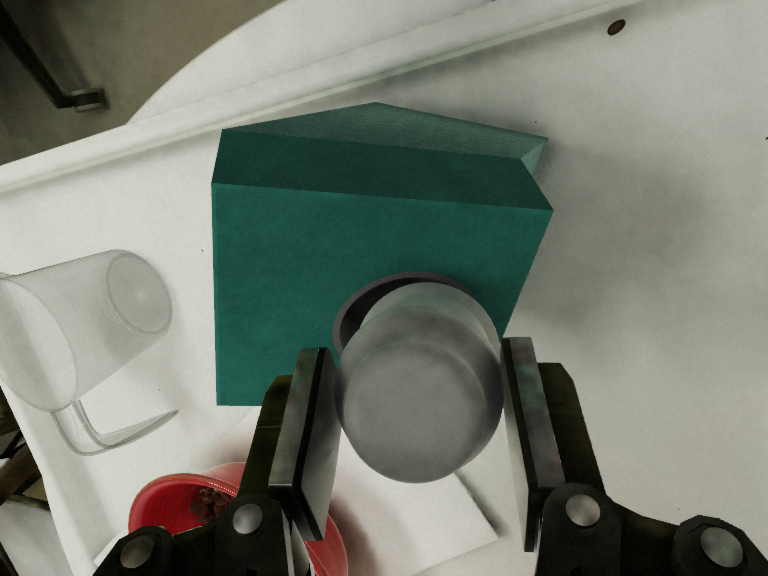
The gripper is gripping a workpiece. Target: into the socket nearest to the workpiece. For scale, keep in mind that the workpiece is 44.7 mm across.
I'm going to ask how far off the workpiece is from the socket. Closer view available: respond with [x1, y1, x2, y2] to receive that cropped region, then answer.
[200, 106, 670, 576]
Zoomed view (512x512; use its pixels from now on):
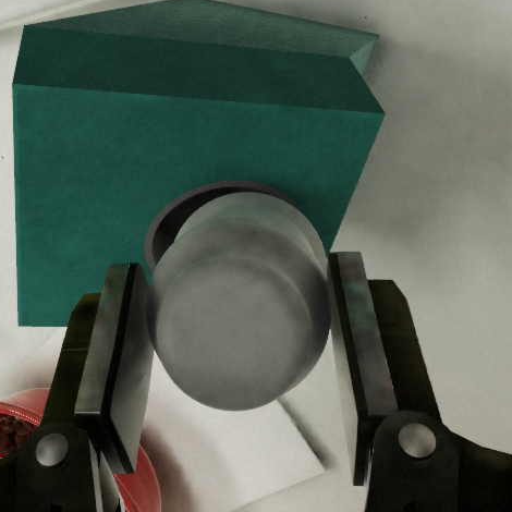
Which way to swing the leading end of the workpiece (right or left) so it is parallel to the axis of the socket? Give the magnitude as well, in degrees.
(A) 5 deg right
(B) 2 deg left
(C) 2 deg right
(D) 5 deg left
D
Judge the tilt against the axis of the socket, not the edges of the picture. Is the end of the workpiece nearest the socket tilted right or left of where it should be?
right
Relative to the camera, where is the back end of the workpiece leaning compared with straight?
Toward the camera
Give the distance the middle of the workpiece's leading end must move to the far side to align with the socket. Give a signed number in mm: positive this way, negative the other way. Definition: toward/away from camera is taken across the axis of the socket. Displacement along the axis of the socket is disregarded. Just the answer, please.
5
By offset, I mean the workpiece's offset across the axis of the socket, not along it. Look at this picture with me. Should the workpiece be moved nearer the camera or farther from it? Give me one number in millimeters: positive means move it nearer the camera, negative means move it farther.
-5 mm
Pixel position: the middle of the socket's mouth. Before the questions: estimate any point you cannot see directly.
[225, 244]
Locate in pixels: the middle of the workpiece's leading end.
[247, 269]
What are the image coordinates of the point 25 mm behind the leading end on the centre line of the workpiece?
[243, 287]
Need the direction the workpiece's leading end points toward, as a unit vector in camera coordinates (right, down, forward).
[0.12, -0.06, 0.99]
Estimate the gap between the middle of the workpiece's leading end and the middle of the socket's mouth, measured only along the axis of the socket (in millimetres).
17
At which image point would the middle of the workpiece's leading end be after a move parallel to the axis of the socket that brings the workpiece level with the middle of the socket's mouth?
[237, 230]
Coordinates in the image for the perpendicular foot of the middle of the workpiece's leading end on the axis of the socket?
[234, 283]
